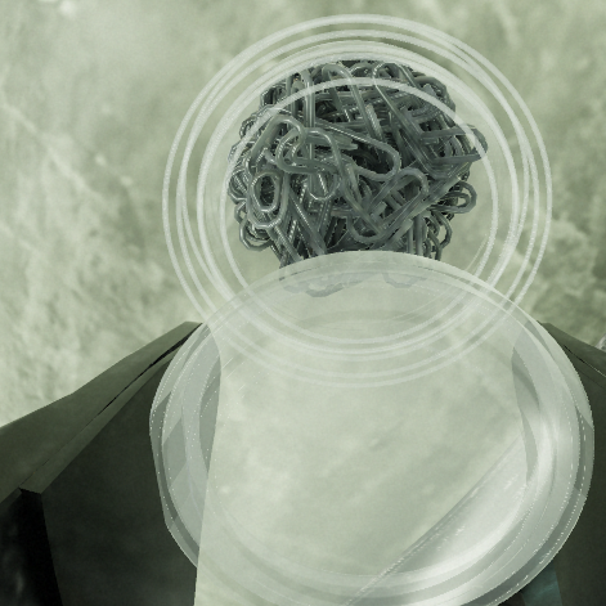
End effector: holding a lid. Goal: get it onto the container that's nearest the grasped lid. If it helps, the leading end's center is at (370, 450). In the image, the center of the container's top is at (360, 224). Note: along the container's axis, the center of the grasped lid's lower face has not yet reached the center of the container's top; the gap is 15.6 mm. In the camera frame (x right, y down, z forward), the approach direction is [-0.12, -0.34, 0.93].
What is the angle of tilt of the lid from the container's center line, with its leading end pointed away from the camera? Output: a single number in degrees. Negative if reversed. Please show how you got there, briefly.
Leading end at (370, 450)
10 mm back along its center line: (372, 488)
If it were straight, that would be at (377, 502)
The difference has a component of 12.7 px toward the camera
At about 4.8 px/mm, that's 12.7 / 4.8 = 2.6 mm
Its rear end leans asin(2.6 / 10) = 15° that way, so its leading end points away from the camera
Answer: 15
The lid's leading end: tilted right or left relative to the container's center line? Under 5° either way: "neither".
neither
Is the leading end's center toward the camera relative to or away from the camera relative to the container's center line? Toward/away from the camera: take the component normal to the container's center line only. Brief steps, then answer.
Leading end at (370, 450), container at (360, 224)
Gap along the axis ≈ 15.6 mm
Pushed straight on, it lands at (363, 386)
Its miss has a component of 161.9 px away from the camera
Scale that way ≈ 5.58 px/mm
Offset = 161.9 / 5.58 = 29.0 mm
Answer: away
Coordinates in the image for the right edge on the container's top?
(522, 206)
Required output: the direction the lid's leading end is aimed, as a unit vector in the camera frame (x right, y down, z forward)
[-0.07, -0.09, 0.99]
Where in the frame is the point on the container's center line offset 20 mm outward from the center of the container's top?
(371, 285)
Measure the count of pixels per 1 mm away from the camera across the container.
6.5
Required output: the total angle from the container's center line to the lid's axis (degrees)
15
